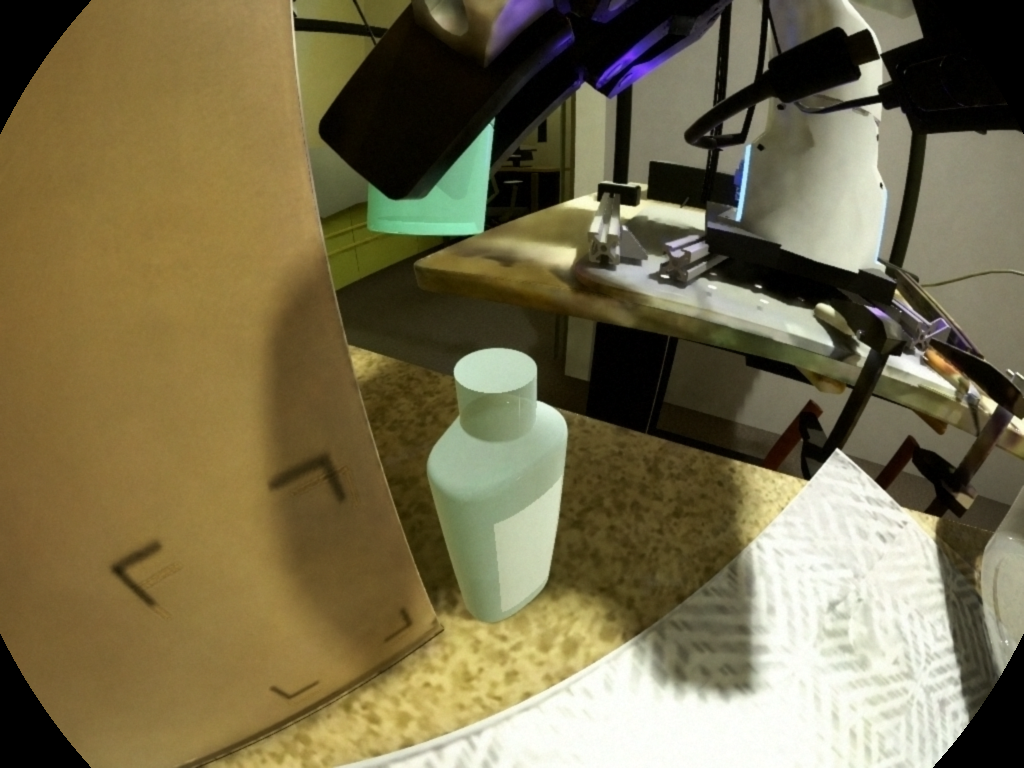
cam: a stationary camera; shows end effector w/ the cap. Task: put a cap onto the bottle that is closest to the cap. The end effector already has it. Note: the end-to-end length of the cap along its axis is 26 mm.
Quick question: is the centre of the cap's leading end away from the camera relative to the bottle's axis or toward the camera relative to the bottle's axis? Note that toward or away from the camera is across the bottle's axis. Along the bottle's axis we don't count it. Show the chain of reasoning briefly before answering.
Lower end at (425, 229), bottle at (495, 368)
Gap along the axis ≈ 29.0 mm
Pushed straight on, it lands at (439, 358)
Its miss has a component of 15.2 px away from the camera
Scale that way ≈ 2.4 px/mm
Offset = 15.2 / 2.4 = 6.3 mm
Final answer: Away
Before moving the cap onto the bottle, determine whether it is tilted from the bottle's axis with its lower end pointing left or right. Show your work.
Lower end at (425, 229)
10 mm back along its center line: (428, 178)
If it were straight, that would be at (421, 178)
The difference has a component of 7.2 px right
At about 5.36 px/mm, that's 7.2 / 5.36 = 1.3 mm
Its tail end leans asin(1.3 / 10) = 7° that way, so its lower end points left
Final answer: Left
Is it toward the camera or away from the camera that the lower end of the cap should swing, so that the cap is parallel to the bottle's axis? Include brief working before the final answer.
If it were straight, the cap would be seen about 79° from end-on
It's seen about 85° from end-on
Its tail end leans 85 - 79 = 6° away from the camera, so its lower end points toward the camera
Final answer: Away
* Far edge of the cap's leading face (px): (428, 224)
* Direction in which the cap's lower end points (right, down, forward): [-0.10, 0.88, 0.46]
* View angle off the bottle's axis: 58 degrees
